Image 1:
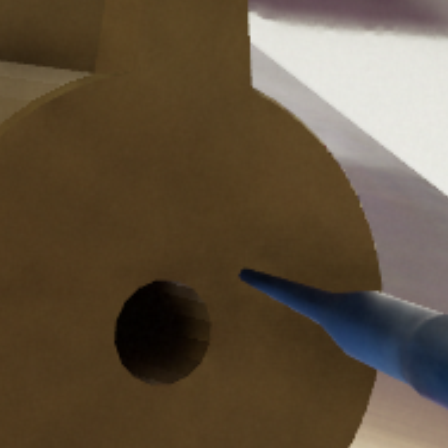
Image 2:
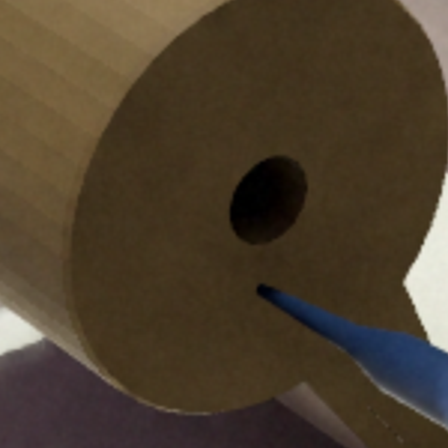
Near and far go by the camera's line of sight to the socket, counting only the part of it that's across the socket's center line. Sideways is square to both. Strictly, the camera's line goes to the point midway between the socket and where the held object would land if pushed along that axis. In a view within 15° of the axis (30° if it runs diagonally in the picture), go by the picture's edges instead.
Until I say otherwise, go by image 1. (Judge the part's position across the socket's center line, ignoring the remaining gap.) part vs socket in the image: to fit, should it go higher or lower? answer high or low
low

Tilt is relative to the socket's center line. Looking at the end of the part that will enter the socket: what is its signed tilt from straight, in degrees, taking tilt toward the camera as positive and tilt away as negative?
-1.7°

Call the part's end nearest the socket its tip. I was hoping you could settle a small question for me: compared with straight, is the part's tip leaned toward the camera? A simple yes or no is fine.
No

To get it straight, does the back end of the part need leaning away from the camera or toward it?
Away from the camera

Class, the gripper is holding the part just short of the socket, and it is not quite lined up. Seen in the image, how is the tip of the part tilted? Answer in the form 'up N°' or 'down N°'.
up 5.1°

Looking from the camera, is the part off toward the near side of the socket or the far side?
Far side
